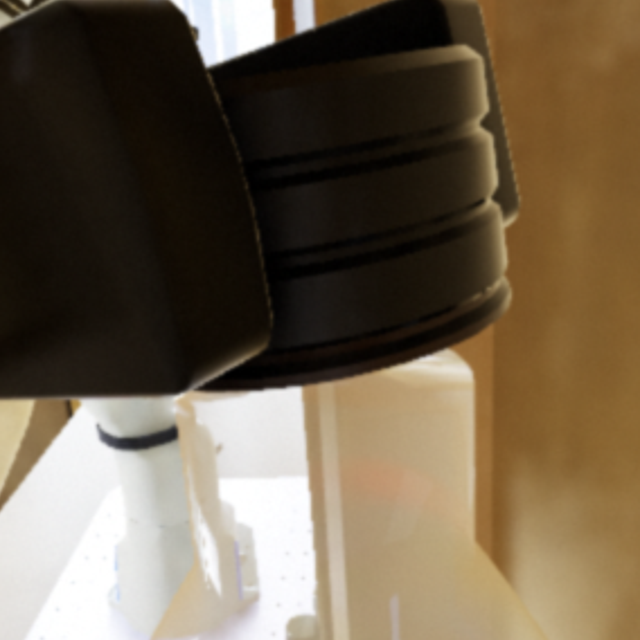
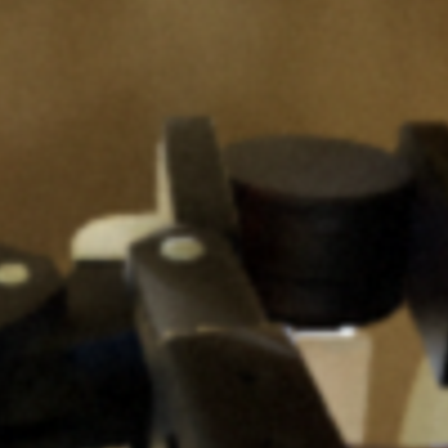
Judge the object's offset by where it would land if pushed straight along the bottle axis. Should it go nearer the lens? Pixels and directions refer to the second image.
Yes
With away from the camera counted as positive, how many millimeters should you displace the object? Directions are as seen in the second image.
-2.4 mm
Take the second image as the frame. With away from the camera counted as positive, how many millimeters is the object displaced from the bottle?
2.4 mm
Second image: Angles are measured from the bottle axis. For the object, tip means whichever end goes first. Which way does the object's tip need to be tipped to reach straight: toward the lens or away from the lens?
Toward the lens, by 8°.
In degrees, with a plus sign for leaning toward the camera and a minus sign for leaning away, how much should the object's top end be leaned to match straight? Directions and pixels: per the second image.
-8°
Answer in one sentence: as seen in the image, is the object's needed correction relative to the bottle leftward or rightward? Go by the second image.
Its needed correction is leftward.
